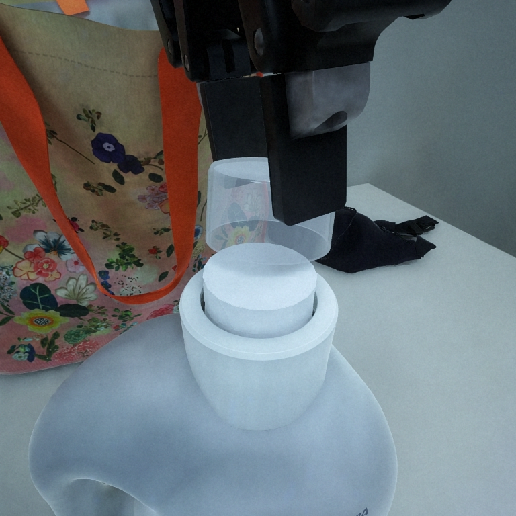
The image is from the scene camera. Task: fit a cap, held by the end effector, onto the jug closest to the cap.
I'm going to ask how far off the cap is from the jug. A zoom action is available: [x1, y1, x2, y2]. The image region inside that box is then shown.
[140, 140, 340, 340]
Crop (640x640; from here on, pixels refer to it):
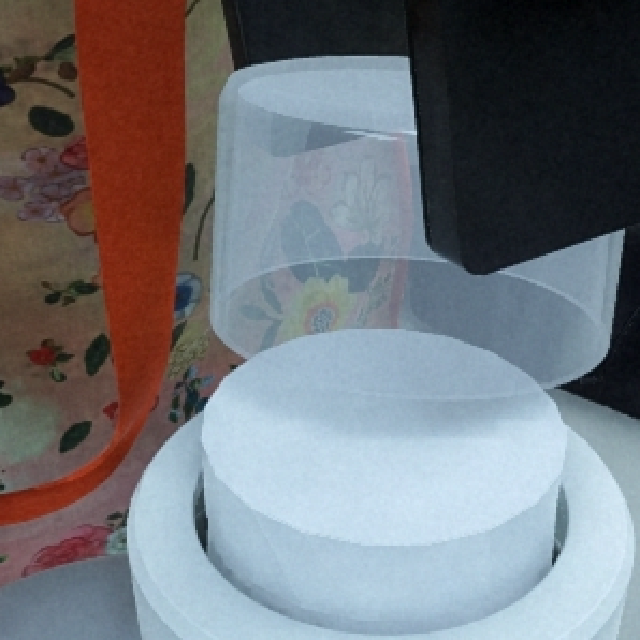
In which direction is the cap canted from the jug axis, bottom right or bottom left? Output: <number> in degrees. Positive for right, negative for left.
-1.0
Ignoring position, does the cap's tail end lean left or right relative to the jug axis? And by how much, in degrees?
right, 1.0°
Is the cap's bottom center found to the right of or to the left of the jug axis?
right
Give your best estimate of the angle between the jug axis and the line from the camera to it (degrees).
53.6°
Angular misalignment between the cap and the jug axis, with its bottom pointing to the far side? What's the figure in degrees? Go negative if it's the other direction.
-10.6
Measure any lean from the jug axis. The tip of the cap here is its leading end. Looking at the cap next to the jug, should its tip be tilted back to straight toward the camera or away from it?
Its tip should be tilted back away from the camera.
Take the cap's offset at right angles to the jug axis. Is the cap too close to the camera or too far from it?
Too far
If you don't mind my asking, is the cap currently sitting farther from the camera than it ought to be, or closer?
farther
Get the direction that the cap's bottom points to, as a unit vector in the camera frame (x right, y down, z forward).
[-0.06, 0.91, 0.40]
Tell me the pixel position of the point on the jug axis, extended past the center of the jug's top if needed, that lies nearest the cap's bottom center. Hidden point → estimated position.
(386, 376)
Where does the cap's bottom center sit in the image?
(409, 318)
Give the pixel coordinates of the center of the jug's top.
(384, 419)
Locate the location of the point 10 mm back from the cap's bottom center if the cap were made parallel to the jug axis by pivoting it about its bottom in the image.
(414, 241)
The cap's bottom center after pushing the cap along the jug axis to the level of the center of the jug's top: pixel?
(406, 360)
